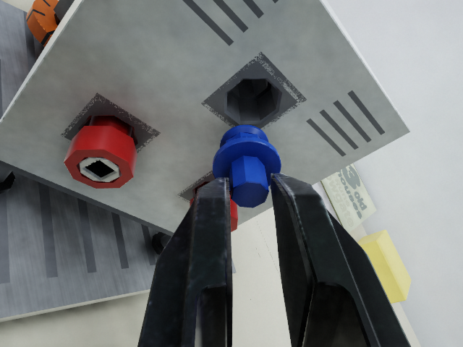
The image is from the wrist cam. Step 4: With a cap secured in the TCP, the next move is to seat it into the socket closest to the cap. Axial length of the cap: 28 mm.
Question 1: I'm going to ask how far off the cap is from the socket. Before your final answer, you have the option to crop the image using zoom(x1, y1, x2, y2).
zoom(140, 30, 340, 230)
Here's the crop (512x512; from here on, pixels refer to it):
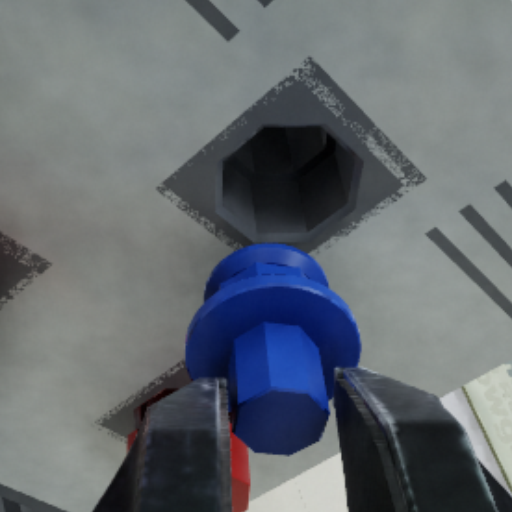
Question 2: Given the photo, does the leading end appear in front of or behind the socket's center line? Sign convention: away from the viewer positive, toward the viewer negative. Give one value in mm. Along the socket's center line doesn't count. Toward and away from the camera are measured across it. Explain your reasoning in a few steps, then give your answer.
Leading end at (265, 289), socket at (287, 185)
Gap along the axis ≈ 10.4 mm
Pushed straight in, it lands at (259, 242)
Its miss has a component of 51.0 px away from the viewer
Scale that way ≈ 5.27 px/mm
Offset = 51.0 / 5.27 = 9.7 mm
=> 9.7
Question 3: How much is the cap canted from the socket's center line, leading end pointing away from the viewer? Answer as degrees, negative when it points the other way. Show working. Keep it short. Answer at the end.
Leading end at (265, 289)
20 mm back along its center line: (275, 380)
If it were straight, that would be at (280, 397)
The difference has a component of 15.9 px toward the viewer
At about 4.88 px/mm, that's 15.9 / 4.88 = 3.3 mm
Its tail end leans asin(3.3 / 20) = 9° that way, so its leading end points away from the viewer
=> 9
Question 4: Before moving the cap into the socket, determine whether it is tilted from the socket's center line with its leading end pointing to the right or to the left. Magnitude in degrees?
0°
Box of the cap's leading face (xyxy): [206, 238, 324, 335]
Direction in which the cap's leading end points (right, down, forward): [-0.04, -0.65, 0.76]
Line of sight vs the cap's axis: 35°
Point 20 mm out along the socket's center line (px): (305, 281)
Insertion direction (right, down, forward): [-0.07, -0.76, 0.65]
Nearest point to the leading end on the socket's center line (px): (296, 232)
